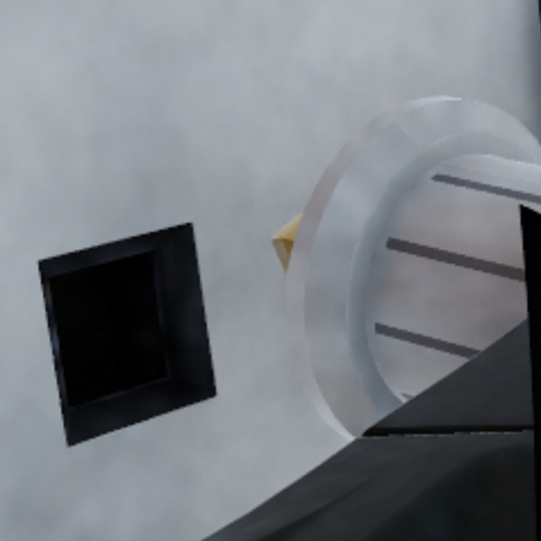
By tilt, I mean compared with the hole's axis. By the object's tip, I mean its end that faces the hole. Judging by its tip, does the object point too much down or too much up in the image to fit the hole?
up
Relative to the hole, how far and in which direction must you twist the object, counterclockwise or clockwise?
Twist it 23° clockwise.
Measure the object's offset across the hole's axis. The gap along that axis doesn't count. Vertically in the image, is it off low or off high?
High
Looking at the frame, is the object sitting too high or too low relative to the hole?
Too high
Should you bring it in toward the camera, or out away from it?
In toward the camera
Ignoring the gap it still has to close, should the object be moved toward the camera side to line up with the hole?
Yes
